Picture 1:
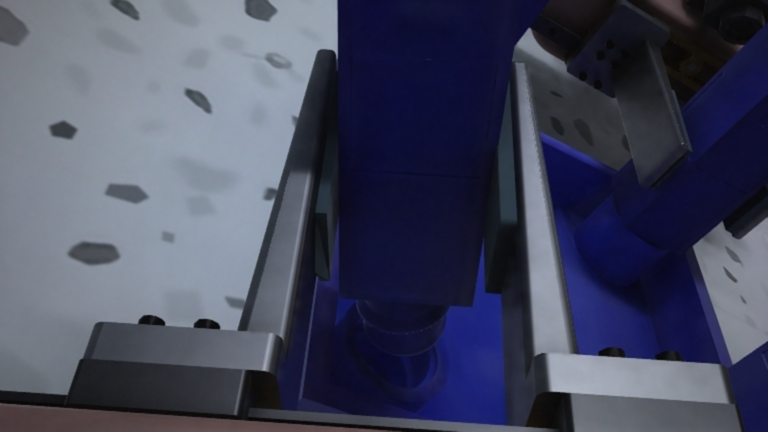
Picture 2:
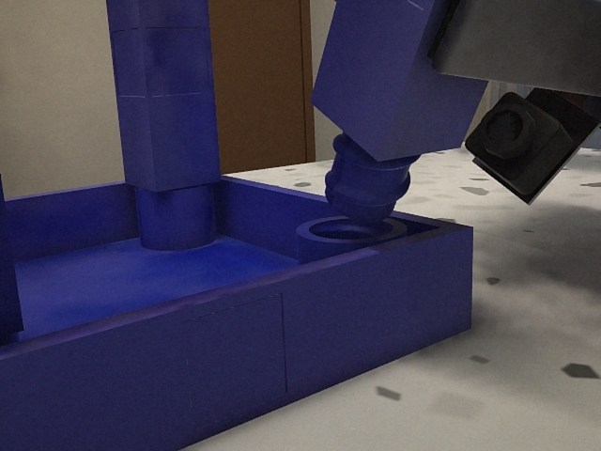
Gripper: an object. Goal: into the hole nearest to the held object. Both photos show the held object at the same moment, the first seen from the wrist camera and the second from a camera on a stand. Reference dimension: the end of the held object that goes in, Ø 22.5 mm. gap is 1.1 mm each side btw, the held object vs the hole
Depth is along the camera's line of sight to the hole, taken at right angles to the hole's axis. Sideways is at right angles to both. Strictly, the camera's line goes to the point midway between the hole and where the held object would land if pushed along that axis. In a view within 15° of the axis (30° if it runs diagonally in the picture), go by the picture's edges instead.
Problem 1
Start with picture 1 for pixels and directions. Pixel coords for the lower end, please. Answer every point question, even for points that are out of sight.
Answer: (403, 325)
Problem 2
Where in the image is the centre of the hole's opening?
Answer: (397, 346)
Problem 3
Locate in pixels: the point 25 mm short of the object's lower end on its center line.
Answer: (408, 257)
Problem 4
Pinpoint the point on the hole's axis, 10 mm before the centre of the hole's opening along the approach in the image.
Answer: (416, 325)
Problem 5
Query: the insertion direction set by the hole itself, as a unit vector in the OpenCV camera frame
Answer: [-0.48, 0.63, 0.61]
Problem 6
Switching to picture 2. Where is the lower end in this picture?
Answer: (358, 201)
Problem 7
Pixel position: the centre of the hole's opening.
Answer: (351, 228)
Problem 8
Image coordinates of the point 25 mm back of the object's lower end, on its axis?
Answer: (384, 126)
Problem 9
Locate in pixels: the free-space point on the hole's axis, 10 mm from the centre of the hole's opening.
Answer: (350, 195)
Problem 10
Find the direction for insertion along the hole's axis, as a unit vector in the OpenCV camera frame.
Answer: [0.04, 0.97, 0.24]
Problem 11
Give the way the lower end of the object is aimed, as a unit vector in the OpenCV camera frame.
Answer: [-0.23, 0.79, 0.57]
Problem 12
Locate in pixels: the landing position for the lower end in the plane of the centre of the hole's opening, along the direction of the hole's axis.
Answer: (359, 229)
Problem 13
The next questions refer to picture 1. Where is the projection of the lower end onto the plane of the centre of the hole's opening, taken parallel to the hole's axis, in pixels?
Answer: (387, 343)
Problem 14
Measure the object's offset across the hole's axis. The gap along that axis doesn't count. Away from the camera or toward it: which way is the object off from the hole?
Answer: toward
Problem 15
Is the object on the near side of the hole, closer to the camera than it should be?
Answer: Yes
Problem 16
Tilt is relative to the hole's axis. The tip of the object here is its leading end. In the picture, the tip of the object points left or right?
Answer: right
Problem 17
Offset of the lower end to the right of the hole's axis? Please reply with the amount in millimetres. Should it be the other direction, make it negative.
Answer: -3
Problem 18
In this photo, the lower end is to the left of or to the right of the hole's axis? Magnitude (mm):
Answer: 3 mm left
